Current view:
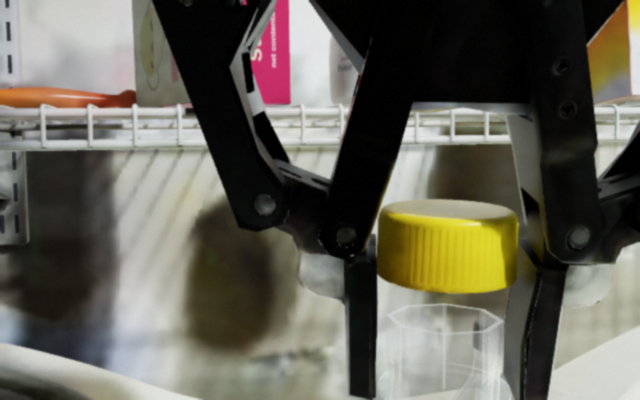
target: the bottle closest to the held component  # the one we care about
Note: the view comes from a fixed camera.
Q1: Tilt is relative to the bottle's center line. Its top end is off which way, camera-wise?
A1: Toward the camera.
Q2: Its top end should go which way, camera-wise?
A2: Away from the camera.
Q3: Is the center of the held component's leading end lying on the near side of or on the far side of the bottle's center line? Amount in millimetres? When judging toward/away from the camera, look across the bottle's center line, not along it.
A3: far side, 0.8 mm
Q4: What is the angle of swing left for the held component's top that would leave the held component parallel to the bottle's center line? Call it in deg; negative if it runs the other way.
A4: +1
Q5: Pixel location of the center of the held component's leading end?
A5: x=444, y=274
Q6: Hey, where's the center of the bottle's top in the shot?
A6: x=444, y=317
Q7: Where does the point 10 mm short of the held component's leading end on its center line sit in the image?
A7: x=446, y=235
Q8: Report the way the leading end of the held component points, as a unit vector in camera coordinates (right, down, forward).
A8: [-0.01, 0.99, 0.15]
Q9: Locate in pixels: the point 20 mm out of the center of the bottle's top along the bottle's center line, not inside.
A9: x=445, y=239
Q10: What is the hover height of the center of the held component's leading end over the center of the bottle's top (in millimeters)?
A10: 11.1 mm
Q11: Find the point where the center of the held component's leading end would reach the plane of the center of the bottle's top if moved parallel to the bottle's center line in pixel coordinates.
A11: x=444, y=316
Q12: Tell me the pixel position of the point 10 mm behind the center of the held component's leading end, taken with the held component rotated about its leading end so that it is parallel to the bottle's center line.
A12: x=445, y=234
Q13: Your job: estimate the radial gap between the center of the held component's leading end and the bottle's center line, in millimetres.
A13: 0.8 mm
